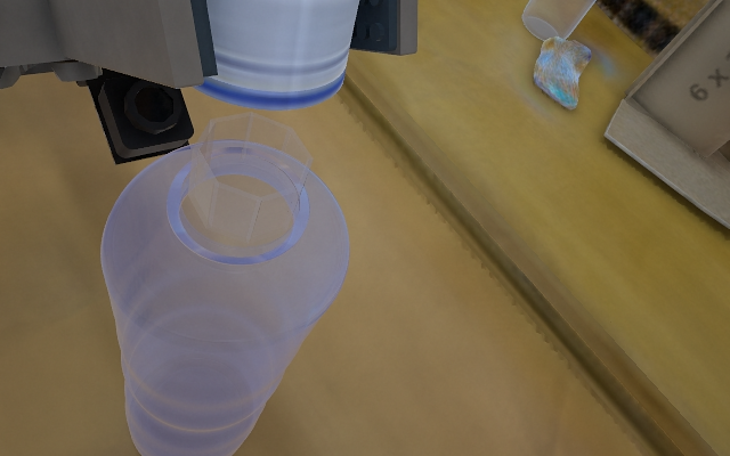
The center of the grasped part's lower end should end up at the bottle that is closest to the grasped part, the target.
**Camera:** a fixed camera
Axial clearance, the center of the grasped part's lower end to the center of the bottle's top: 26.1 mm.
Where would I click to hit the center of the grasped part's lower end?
(259, 61)

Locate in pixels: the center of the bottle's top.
(256, 154)

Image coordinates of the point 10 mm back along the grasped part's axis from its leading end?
(263, 11)

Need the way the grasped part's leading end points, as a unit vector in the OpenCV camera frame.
[-0.23, 0.68, 0.69]

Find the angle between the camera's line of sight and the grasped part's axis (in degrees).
61

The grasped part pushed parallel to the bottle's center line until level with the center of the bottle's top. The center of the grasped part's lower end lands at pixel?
(240, 150)

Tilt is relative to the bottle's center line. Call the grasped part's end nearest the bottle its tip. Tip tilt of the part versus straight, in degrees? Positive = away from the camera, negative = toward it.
-8°

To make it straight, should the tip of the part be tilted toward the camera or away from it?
The tip should be tilted 8° away from the camera.

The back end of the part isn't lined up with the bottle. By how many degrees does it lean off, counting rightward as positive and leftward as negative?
-6°

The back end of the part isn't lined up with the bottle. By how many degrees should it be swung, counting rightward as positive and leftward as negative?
+6°

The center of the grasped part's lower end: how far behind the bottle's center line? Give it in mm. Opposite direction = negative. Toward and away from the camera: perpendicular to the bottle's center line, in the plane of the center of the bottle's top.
-0.2
